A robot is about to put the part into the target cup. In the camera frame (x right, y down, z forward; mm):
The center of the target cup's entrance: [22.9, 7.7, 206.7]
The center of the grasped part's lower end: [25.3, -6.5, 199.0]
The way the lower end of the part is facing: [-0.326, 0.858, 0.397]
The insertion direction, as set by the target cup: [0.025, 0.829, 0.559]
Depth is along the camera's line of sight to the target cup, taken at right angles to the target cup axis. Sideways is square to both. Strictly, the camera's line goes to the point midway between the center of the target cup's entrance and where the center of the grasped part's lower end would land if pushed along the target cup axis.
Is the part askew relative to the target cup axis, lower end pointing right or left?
Left
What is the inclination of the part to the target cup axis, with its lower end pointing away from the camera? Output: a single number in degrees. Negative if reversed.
-12
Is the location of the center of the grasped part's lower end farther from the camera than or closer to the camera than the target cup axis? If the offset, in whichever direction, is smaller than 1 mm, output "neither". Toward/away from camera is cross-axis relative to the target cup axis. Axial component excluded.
Farther
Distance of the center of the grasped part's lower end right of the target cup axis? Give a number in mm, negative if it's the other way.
2.6
